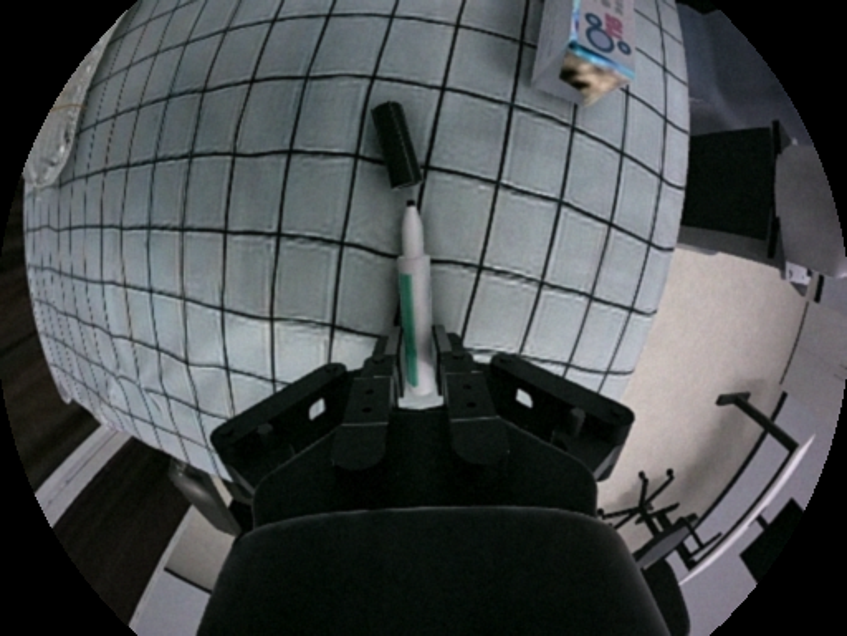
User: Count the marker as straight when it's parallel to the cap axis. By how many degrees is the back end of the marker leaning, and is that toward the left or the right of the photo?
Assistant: 12°, toward the left.
